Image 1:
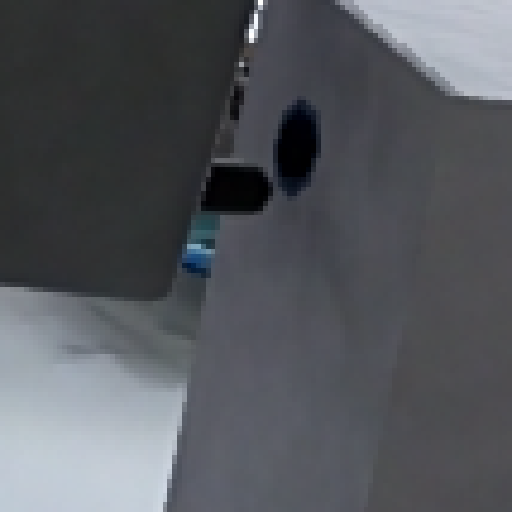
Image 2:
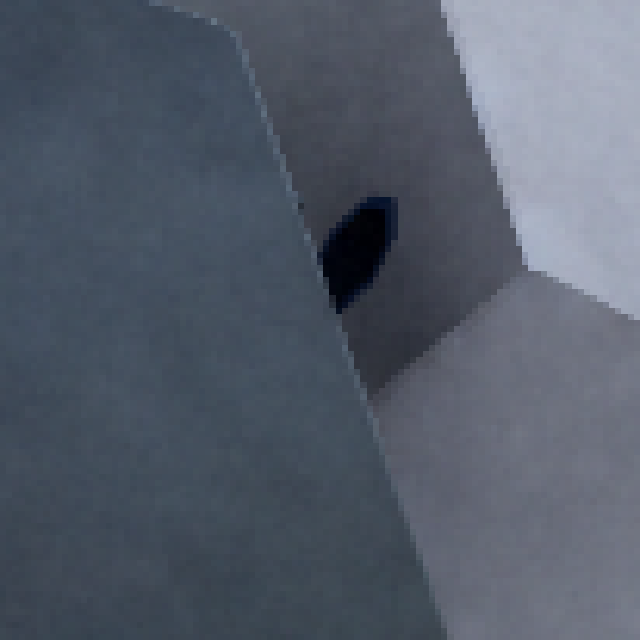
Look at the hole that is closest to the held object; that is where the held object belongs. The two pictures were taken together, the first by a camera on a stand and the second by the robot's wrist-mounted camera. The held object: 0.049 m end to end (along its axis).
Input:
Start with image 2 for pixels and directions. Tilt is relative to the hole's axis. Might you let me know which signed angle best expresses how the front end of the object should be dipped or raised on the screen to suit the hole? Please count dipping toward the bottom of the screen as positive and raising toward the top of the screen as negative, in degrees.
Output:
+6°
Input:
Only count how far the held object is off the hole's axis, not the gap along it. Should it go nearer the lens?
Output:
Yes
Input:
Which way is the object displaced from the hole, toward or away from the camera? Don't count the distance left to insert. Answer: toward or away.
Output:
away
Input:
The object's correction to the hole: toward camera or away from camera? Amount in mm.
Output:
Toward camera, 2.6 mm.
